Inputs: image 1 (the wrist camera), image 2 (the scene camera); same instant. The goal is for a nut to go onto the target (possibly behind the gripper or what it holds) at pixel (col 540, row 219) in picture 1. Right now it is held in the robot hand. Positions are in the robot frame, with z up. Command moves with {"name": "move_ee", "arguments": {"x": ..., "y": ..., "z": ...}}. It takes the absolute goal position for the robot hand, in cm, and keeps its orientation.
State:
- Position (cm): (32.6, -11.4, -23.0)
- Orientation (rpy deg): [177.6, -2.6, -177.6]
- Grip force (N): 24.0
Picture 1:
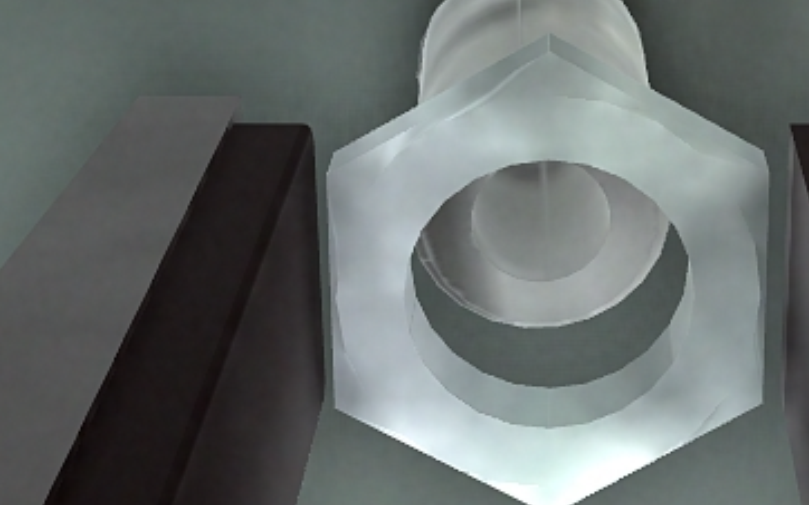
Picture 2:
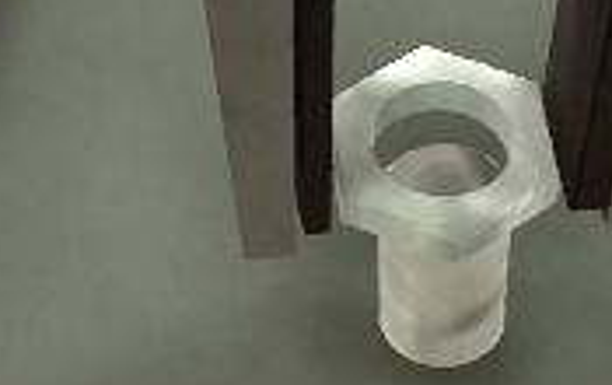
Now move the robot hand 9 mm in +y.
{"name": "move_ee", "arguments": {"x": 32.6, "y": -10.5, "z": -23.0}}
